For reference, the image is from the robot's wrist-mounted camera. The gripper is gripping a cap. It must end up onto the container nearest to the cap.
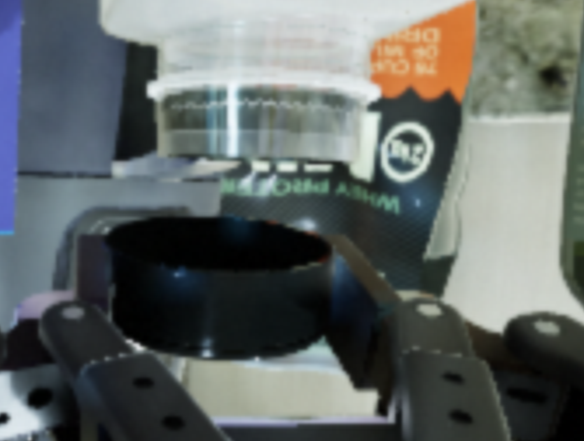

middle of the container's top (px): (254, 159)
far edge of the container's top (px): (252, 162)
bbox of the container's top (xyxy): [158, 154, 358, 164]
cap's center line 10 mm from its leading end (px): (213, 279)
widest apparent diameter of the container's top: 200 px
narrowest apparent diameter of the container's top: 8 px
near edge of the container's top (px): (258, 156)
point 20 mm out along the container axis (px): (249, 239)
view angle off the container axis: 88 deg
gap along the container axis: 19.6 mm
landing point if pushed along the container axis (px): (220, 157)
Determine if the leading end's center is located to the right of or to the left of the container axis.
left
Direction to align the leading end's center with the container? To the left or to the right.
right
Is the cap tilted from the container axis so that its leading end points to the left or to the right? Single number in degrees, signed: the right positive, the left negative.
0
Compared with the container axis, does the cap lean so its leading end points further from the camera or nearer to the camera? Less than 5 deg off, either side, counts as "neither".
nearer
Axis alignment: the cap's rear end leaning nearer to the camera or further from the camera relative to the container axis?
further
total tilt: 10 deg
